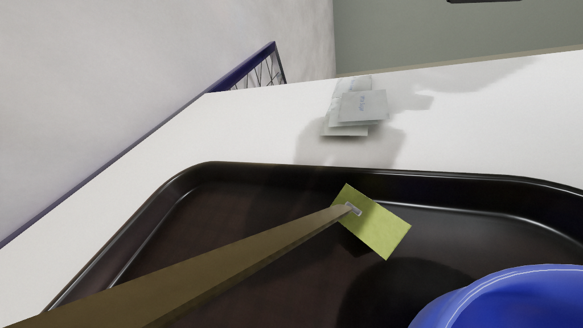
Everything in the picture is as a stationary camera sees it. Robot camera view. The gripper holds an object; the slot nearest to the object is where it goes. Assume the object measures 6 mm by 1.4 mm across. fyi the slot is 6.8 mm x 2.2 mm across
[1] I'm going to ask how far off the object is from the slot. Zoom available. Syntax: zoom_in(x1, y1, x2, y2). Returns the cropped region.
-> zoom_in(290, 160, 390, 260)
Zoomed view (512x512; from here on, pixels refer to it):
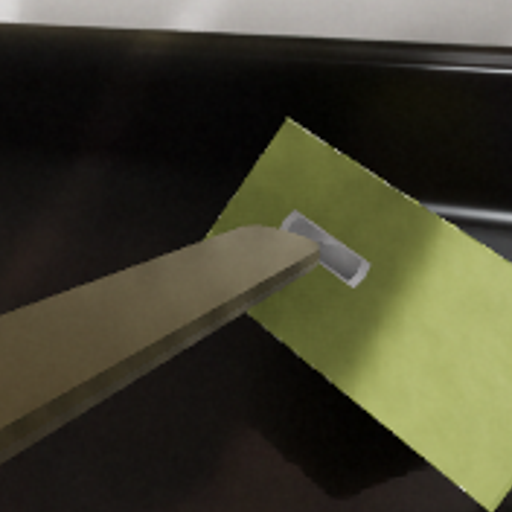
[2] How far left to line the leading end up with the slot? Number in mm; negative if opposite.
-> -0.1
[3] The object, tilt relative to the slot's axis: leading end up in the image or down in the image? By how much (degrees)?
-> up, 10 degrees
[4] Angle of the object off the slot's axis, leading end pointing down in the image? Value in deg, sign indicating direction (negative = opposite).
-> -10
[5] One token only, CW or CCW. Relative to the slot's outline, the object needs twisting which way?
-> CW
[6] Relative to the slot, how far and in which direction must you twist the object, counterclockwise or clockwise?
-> Twist it 20° clockwise.
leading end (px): x=289, y=241
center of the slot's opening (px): x=323, y=247
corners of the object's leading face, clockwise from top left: x=259, y=222, x=324, y=242, x=321, y=260, x=256, y=239
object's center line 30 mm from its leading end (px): x=116, y=323
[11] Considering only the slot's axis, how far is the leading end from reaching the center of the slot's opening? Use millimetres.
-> Hard to tell from nearly end-on: about 7 to 18 mm. A look from the side would settle it.
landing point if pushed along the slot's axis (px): x=322, y=247
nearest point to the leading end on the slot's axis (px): x=290, y=241
